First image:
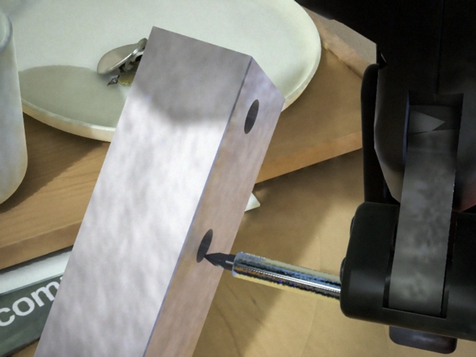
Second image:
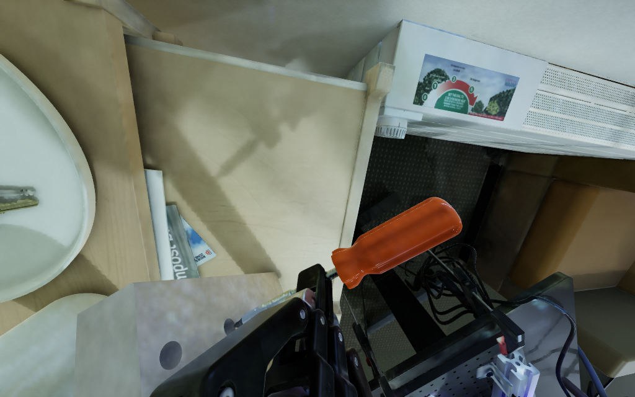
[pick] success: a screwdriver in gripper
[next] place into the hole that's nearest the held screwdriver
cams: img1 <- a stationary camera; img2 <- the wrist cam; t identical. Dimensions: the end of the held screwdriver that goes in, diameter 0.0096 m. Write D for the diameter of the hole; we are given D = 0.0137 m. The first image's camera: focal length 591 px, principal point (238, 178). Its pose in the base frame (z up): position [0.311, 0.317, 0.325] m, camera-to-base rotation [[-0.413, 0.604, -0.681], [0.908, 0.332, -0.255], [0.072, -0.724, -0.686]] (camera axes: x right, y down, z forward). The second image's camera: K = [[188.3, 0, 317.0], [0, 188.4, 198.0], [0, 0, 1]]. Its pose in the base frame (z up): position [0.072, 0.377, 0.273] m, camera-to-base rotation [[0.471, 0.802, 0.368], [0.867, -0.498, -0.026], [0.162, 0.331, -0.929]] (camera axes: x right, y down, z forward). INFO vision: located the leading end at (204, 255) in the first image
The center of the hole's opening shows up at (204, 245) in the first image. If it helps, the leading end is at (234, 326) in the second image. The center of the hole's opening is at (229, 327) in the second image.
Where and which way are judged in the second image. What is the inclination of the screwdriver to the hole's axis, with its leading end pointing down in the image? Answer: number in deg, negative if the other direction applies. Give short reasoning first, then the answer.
Leading end at (234, 326)
50 mm back along its center line: (282, 300)
If it were straight, that would be at (285, 297)
The difference has a component of 1.3 px down in the image
At about 1.33 px/mm, that's 1.3 / 1.33 = 1.0 mm
Its back end leans asin(1.0 / 50) = 1° that way, so its leading end points up in the image
=> -1
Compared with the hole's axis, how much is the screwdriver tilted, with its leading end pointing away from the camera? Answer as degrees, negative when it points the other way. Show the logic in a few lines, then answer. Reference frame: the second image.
If it were straight, the screwdriver would be seen about 54° from end-on
It's seen about 47° from end-on
Its back end leans 54 - 47 = 7° toward the camera, so its leading end points away from the camera
=> 7
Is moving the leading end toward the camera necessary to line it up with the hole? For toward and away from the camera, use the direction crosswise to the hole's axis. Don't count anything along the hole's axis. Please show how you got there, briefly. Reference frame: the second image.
The second image: leading end at (234, 326), hole at (229, 327)
The first image: leading end at (204, 255), hole at (204, 245)
Let g be the gap along the axis, d the offset away from the second image's camera, and s the offset downward in the second image
s ≈ 0.8 mm
In the second image it looks 3.1 mm out along the axis: 0.8 g + 0.59 d = 3.1
In the first image it looks 3.5 mm across the axis (down is positive): 0.98 d + 0.18 s = 3.5
Solving: g = 1.3 mm, d = 3.4 mm
=> yes
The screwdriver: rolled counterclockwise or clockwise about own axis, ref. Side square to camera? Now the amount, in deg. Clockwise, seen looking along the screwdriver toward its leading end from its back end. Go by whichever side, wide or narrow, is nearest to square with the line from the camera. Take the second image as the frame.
Unclear from this view: probably between 7° clockwise and 21° counterclockwise. A closer look or another angle would help.
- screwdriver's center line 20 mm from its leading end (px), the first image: (254, 268)
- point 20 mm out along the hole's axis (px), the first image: (253, 265)
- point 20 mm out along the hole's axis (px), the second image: (250, 315)
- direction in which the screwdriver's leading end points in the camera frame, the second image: [-0.84, 0.52, 0.16]
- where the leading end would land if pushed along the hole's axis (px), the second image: (232, 327)
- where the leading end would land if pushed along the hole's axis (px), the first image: (201, 254)
